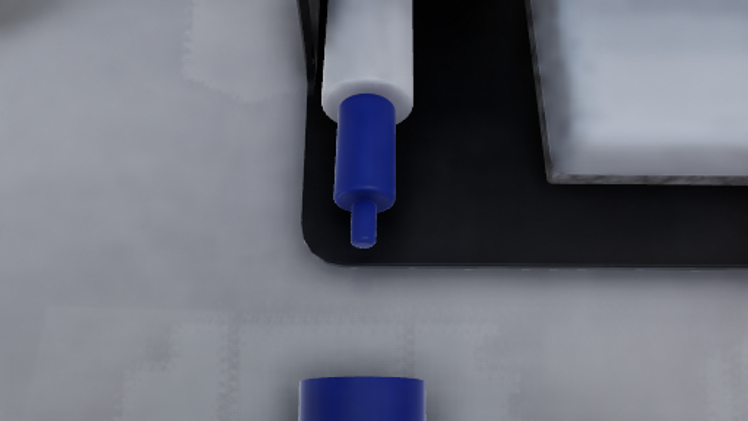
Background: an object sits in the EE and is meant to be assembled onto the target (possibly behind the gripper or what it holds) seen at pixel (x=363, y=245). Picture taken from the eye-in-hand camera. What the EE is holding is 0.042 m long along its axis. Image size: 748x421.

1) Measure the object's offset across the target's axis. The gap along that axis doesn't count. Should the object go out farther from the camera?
Yes
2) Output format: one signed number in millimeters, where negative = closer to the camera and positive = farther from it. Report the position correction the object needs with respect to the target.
3.3
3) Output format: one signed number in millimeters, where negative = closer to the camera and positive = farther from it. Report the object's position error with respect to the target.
-3.3
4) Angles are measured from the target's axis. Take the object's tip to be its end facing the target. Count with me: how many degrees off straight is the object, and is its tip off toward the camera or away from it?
1.8 degrees, toward the camera.
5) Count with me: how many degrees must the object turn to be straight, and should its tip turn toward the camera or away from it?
1.8 degrees, away from the camera.
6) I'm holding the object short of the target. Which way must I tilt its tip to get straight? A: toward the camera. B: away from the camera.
B
